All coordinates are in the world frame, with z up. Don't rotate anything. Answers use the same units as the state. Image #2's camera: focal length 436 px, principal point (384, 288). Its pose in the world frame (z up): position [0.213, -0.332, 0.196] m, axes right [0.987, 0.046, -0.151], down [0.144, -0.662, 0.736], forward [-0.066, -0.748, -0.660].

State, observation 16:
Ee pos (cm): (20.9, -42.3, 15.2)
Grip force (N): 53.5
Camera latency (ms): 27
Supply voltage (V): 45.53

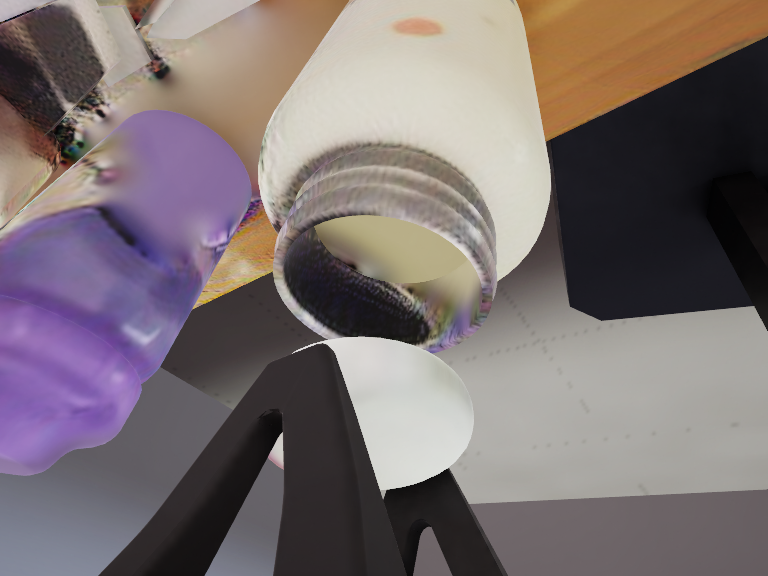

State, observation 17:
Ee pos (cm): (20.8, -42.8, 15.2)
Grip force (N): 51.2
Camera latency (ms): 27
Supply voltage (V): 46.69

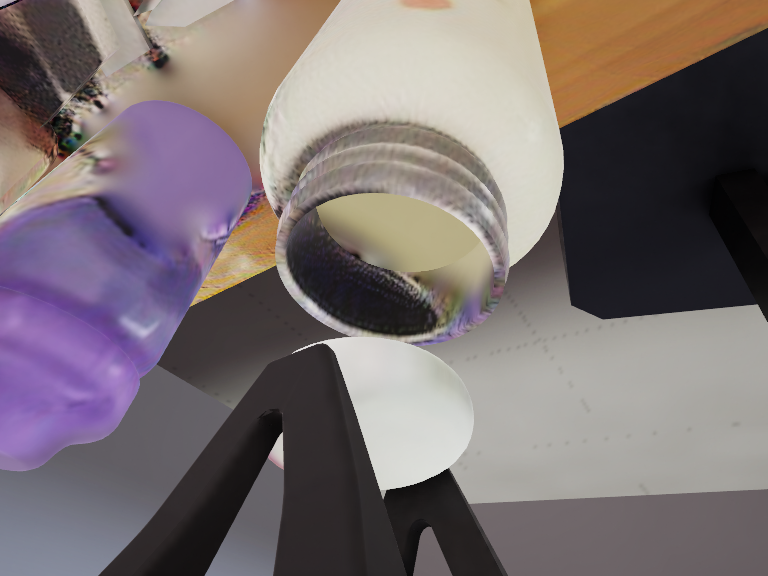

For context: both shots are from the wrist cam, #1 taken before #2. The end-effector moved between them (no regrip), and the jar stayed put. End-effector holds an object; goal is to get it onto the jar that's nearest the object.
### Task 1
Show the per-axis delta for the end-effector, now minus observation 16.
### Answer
(-0.1, -0.5, 0.0)
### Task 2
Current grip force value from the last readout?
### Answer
51.2 N
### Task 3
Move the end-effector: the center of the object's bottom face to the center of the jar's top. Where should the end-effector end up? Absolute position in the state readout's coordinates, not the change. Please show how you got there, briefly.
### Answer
Now at (20.8, -42.8, 15.2)
Move by (0.3, 3.1, -1.0)
x: 20.8 + 0.3 = 21.1
y: -42.8 + 3.1 = -39.7
z: 15.2 - 1.0 = 14.2
Answer: (21.1, -39.7, 14.2)
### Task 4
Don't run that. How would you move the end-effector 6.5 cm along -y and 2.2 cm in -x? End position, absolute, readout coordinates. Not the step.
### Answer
(18.6, -49.3, 15.2)
